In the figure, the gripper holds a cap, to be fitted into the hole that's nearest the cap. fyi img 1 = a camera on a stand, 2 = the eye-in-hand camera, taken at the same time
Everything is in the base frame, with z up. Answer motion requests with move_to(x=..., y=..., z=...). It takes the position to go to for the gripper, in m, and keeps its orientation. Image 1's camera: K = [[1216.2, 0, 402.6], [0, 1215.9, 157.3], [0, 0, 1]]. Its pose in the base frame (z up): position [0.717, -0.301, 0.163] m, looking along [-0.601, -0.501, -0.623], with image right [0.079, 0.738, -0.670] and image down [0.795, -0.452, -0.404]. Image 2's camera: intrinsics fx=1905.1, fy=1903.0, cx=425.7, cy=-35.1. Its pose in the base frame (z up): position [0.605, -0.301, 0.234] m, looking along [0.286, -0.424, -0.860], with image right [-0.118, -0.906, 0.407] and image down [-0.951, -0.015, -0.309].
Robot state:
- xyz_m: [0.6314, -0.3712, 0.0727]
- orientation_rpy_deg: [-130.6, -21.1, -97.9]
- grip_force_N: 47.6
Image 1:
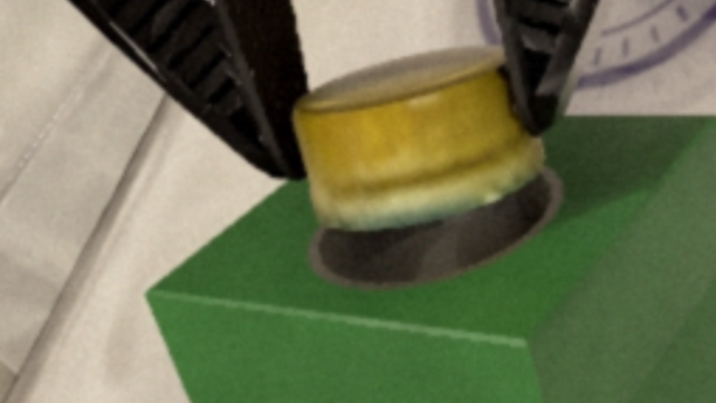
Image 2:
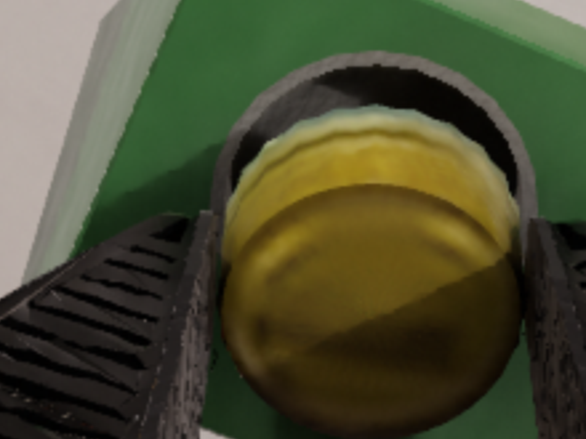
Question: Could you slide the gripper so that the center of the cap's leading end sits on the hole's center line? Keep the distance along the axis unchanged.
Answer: move_to(x=0.6329, y=-0.3712, z=0.0736)
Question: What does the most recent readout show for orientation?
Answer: [-130.6, -21.1, -97.9]
